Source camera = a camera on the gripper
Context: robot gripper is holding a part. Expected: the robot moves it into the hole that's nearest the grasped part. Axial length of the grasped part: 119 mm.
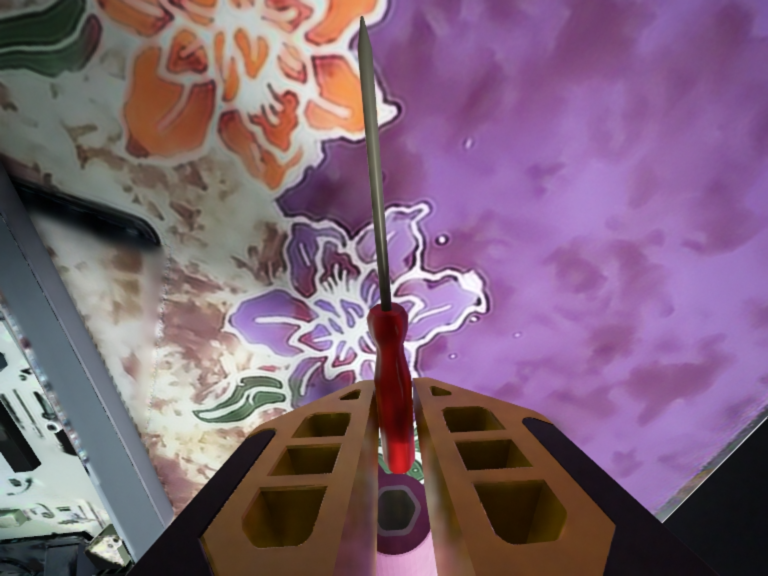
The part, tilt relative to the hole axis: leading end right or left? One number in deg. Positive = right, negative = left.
-1

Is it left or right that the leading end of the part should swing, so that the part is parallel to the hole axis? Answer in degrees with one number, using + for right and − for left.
1

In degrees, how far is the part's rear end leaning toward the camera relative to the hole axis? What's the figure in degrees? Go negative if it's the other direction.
3

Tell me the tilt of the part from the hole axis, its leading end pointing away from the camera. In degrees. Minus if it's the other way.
3

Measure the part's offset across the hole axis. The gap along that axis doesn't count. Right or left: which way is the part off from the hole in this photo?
It's off to the right.

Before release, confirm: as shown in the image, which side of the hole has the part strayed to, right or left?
Right

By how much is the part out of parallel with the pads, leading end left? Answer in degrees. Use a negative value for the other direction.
-1

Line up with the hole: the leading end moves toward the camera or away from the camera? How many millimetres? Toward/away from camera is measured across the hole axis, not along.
toward, 1 mm

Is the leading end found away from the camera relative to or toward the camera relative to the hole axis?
away

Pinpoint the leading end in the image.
(399,464)

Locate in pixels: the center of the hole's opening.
(394,508)

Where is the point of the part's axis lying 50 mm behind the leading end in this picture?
(388,335)

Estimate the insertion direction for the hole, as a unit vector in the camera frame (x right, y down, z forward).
[0.09, 0.95, 0.31]

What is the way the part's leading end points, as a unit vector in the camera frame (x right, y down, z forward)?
[0.08, 0.93, 0.36]

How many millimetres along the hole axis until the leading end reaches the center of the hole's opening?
18 mm

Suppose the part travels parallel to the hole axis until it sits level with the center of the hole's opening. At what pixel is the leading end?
(403,503)
